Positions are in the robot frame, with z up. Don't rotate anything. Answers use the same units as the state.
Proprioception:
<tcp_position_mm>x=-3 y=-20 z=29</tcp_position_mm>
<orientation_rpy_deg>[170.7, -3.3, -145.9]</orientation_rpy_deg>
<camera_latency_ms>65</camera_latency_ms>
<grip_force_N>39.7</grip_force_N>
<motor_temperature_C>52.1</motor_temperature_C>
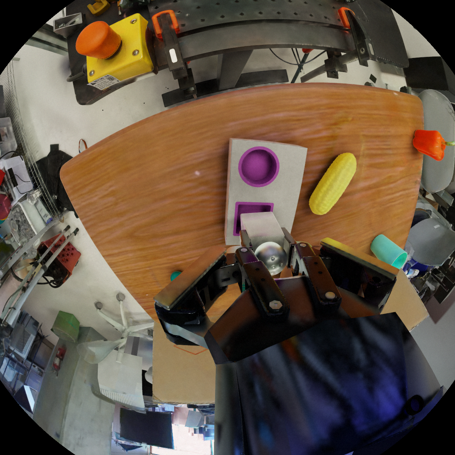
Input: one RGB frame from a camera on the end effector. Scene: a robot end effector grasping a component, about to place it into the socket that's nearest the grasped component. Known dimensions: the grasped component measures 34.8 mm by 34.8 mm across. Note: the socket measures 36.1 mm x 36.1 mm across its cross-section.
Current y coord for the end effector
-20 mm
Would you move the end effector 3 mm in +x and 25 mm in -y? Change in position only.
x=3 y=-25 z=0
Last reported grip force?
39.7 N
